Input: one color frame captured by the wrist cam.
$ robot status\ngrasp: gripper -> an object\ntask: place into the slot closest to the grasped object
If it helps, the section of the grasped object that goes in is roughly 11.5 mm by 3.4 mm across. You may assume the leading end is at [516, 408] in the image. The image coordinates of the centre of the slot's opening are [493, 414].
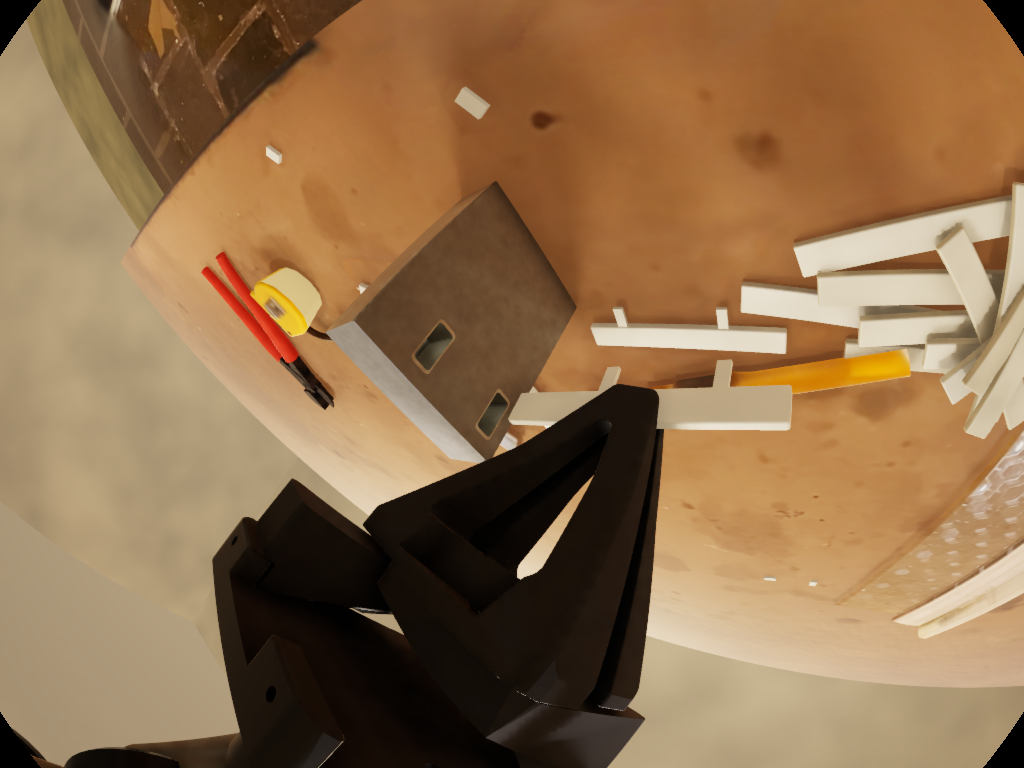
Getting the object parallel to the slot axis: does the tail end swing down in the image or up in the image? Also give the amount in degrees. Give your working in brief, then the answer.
Leading end at [516, 408]
50 mm back along its center line: [656, 408]
If it were straight, that would be at [654, 407]
The difference has a component of 1.2 px down in the image
At about 3.78 px/mm, that's 1.2 / 3.78 = 0.3 mm
Its tail end leans asin(0.3 / 50) = 0° that way
Answer: 0 deg
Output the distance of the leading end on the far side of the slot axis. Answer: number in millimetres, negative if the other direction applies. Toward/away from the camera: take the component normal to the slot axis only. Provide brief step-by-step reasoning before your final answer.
Leading end at [516, 408], slot at [493, 414]
Gap along the axis ≈ 8.3 mm
Pushed straight in, it lands at [499, 408]
Its miss has a component of 5.7 px away from the camera
Scale that way ≈ 2.07 px/mm
Offset = 5.7 / 2.07 = 2.8 mm
Answer: 2.8
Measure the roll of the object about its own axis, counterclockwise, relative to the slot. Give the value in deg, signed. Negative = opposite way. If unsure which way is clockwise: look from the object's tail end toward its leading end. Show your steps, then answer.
Across its leading end, its midline runs from [509, 422] to [523, 395]
Matched to the slot, that would run from [508, 422] to [523, 395]
So it's rolled about 2° counterclockwise
Answer: 2
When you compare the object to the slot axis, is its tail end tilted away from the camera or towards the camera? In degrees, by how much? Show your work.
Leading end at [516, 408]
50 mm back along its center line: [656, 408]
If it were straight, that would be at [654, 407]
The difference has a component of 1.8 px away from the camera
At about 1.52 px/mm, that's 1.8 / 1.52 = 1.2 mm
Its tail end leans asin(1.2 / 50) = 1° that way, so its leading end points towards the camera
Answer: away, 1 deg
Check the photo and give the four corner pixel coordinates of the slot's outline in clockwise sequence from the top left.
[497, 390], [508, 404], [488, 438], [476, 425]
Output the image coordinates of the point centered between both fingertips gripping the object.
[641, 394]
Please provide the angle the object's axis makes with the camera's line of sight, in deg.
48 deg
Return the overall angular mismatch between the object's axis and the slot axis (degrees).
1 deg
